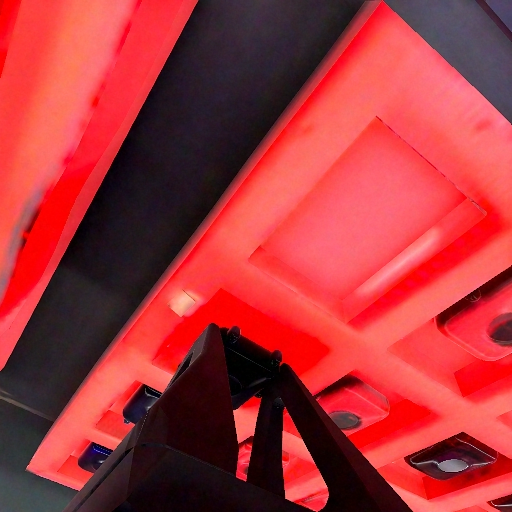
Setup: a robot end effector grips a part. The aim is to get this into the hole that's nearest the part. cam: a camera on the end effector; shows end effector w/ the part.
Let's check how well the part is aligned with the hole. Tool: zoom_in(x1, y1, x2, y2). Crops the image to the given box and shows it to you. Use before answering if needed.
zoom_in(90, 230, 350, 490)
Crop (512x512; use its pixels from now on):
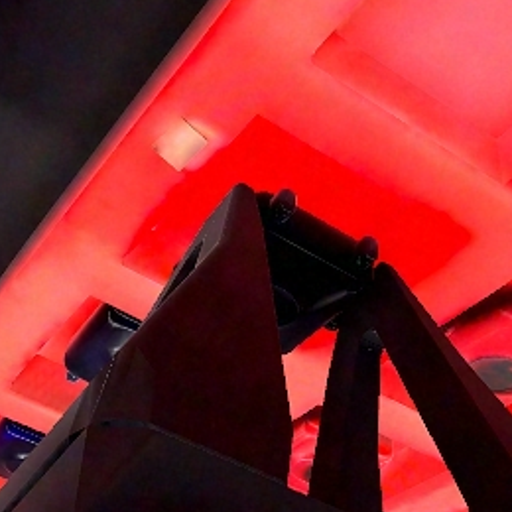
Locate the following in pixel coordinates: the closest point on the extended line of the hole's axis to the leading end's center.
x=272, y=250
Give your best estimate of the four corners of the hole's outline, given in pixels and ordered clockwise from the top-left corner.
x=258, y=110, x=447, y=226, x=284, y=348, x=118, y=263
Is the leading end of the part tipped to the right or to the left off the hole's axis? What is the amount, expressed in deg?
left, 1°
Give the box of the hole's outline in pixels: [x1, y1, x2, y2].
[118, 110, 447, 348]
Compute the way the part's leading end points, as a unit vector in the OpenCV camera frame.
[0.08, -0.54, 0.84]
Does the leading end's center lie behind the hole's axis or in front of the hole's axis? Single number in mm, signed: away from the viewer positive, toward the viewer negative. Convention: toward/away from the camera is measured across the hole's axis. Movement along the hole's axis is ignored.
+5.2
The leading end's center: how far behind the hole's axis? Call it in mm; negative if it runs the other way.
+5.2
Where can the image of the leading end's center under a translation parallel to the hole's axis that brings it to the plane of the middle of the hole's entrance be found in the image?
x=271, y=260
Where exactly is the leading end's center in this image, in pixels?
x=270, y=265
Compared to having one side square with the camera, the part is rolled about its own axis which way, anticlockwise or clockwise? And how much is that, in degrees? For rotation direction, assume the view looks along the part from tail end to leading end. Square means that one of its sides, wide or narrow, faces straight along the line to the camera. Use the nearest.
clockwise, 26°
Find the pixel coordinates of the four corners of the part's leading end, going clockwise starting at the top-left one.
x=255, y=177, x=386, y=252, x=282, y=337, x=162, y=276
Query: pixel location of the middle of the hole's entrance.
x=273, y=246
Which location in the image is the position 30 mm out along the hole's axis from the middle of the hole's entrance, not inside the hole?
x=248, y=372
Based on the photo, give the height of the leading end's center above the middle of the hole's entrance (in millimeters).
1.1 mm
